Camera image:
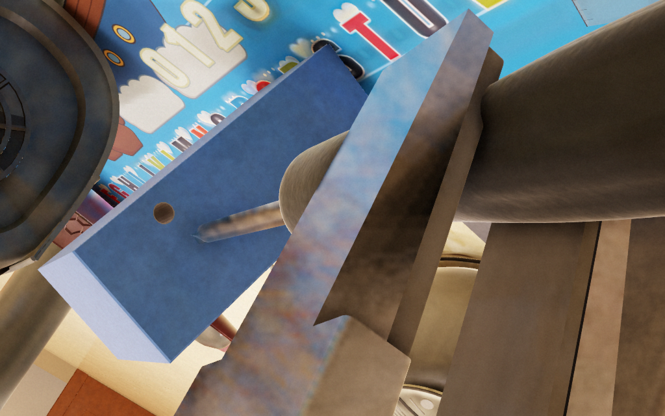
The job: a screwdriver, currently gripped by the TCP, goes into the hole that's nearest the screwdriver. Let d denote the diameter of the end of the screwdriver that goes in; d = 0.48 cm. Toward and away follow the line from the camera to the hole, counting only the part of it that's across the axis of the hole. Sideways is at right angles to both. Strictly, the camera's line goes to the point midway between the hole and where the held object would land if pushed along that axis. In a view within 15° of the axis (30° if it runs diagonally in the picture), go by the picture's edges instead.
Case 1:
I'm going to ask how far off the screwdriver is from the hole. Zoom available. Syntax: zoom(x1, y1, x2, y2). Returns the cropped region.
zoom(90, 170, 240, 320)
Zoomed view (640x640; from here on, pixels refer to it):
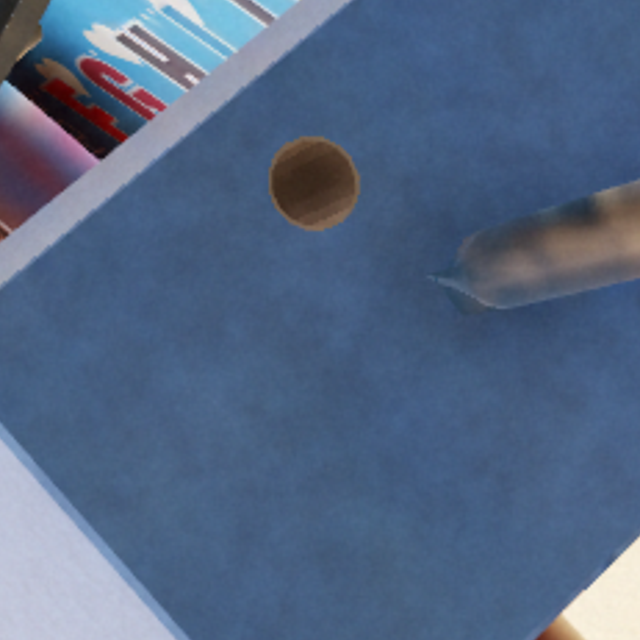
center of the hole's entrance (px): (313, 183)
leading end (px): (445, 281)
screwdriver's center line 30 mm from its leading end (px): (621, 235)
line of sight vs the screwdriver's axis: 18°
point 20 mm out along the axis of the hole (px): (414, 134)
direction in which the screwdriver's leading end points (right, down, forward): [-0.46, 0.11, 0.88]
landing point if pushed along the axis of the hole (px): (360, 311)
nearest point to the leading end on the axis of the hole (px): (395, 143)

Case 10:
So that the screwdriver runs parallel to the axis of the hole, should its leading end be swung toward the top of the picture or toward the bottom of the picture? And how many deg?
down, 1°

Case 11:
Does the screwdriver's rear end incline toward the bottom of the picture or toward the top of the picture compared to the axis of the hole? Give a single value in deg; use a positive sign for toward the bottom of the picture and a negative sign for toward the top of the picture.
+1

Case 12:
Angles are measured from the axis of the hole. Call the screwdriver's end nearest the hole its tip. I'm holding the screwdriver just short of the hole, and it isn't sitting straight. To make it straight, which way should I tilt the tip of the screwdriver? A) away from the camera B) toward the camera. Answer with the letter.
B
